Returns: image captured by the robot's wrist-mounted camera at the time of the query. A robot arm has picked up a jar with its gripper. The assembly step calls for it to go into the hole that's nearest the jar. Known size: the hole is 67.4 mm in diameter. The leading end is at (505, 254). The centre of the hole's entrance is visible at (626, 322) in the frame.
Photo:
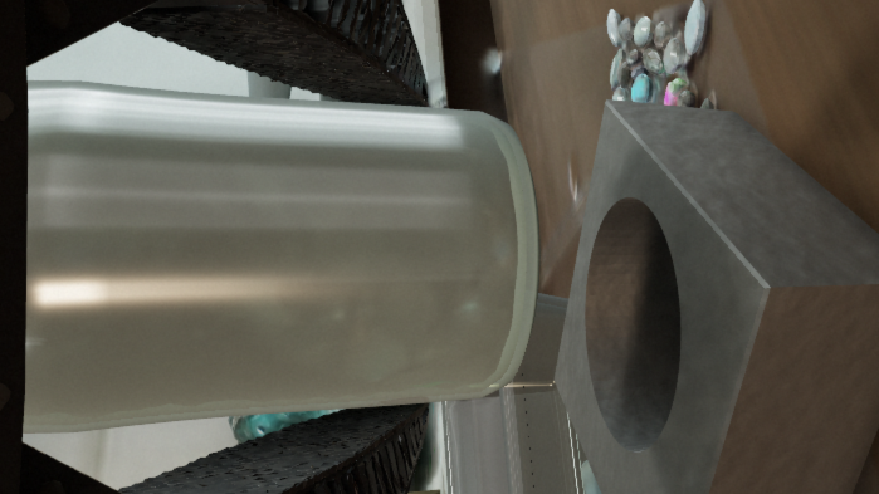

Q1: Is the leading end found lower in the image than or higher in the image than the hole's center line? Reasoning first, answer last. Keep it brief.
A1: Leading end at (505, 254), hole at (626, 322)
Gap along the axis ≈ 34.0 mm
Pushed straight in, it lands at (638, 253)
Its miss has a component of 69.1 px up in the image
Scale that way ≈ 3.79 px/mm
Offset = 69.1 / 3.79 = 18.2 mm
Final answer: Higher
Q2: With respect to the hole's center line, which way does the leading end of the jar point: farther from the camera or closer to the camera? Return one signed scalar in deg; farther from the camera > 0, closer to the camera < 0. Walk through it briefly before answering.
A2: If it were straight, the jar would be seen about 76° from end-on
It's seen about 75° from end-on
Its back end leans 76 - 75 = 1° closer to the camera, so its leading end points farther from the camera
Final answer: 1
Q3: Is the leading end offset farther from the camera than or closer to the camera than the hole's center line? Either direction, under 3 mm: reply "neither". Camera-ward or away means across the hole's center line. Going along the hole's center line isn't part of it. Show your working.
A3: Leading end at (505, 254), hole at (626, 322)
Gap along the axis ≈ 34.0 mm
Pushed straight in, it lands at (638, 253)
Its miss has a component of 12.6 px closer to the camera
Scale that way ≈ 1.44 px/mm
Offset = 12.6 / 1.44 = 8.8 mm
Final answer: Closer
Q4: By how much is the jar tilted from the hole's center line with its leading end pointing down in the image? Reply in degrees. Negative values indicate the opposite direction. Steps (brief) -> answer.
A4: Leading end at (505, 254)
50 mm back along its center line: (262, 255)
If it were straight, that would be at (262, 255)
The difference has a component of 0.1 px down in the image
At about 4.8 px/mm, that's 0.1 / 4.8 = 0.0 mm
Its back end leans asin(0.0 / 50) = 0° that way
Final answer: 0
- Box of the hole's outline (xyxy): [585, 197, 680, 452]
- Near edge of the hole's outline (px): (680, 326)
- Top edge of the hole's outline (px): (624, 197)
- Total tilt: 1°
